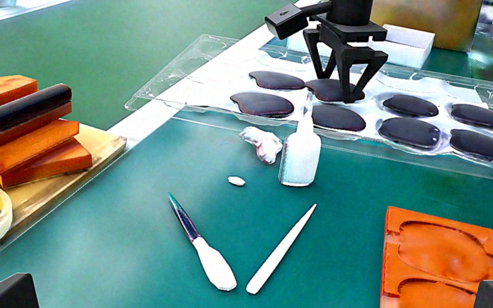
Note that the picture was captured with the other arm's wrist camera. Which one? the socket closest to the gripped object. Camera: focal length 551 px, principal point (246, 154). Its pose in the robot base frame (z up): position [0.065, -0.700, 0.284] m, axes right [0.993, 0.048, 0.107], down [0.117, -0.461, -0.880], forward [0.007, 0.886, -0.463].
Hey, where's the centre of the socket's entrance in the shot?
(341, 90)

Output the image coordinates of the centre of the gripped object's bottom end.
(333, 91)

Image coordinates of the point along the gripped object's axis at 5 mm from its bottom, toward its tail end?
(334, 88)

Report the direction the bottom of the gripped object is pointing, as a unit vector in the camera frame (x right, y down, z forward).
[-0.08, 0.87, 0.48]

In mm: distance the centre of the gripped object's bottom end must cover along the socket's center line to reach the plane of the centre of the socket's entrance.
5 mm

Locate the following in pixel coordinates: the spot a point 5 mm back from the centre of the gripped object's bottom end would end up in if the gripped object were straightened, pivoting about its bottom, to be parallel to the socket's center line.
(334, 88)

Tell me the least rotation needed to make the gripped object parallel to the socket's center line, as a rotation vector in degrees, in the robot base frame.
[-1, 1, 0]

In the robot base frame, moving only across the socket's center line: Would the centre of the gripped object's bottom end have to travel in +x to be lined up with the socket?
Yes

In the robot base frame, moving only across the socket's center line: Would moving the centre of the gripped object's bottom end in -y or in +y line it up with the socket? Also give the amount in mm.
Can't tell exactly from this view: somewhere between 10 mm +y and 27 mm +y. I'd look again from closer, or from another side.

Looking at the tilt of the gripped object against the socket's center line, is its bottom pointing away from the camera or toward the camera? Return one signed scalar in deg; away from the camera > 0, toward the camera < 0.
+1.1

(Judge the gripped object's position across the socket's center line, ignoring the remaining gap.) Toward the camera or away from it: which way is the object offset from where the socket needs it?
Toward

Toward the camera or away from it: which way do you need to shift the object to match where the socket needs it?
Away

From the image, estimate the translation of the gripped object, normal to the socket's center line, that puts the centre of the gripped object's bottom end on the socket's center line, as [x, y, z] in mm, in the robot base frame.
[14.3, 22.0, 0.0]
